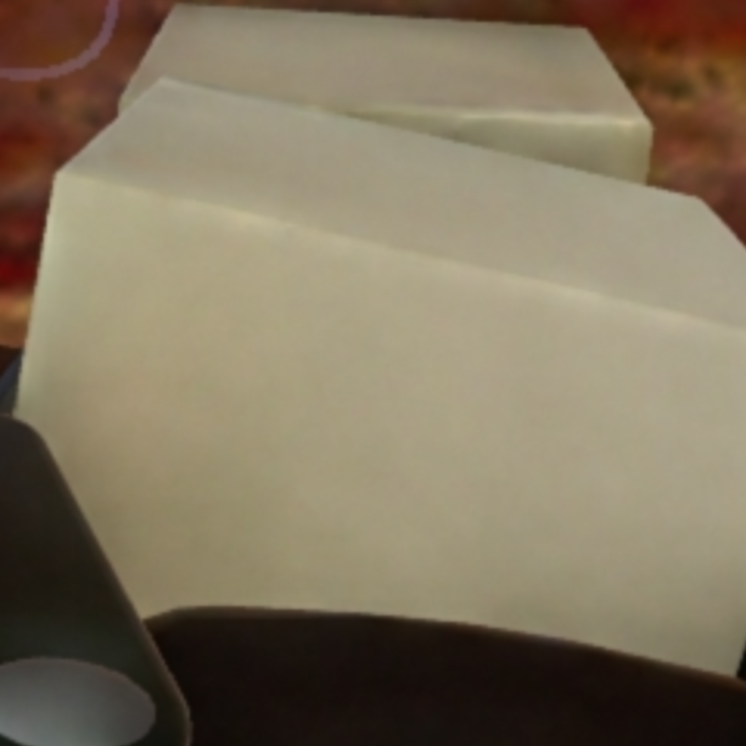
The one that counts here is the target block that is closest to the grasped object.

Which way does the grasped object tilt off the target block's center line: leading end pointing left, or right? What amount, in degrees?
Right, 1 degree
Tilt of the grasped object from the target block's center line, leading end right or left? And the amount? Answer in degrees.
Right, 1 degree
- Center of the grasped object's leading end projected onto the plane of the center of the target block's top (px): (373, 363)
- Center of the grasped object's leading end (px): (373, 391)
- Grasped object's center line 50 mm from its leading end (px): (370, 574)
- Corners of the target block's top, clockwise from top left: (116, 90), (658, 122), (598, 600), (115, 576)
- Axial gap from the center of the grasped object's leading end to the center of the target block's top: 8.4 mm
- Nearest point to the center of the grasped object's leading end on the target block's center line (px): (372, 389)
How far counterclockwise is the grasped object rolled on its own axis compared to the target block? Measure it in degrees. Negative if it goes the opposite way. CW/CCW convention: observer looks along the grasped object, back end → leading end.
-10
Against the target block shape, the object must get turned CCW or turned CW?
CCW
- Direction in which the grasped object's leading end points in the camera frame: [0.00, -0.30, 0.96]
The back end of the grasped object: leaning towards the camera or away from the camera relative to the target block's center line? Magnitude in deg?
Towards, 5 degrees
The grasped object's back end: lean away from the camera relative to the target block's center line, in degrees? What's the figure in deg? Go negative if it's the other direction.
-5
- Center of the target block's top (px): (372, 361)
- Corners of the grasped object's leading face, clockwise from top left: (163, 71), (704, 198), (562, 677), (65, 570)
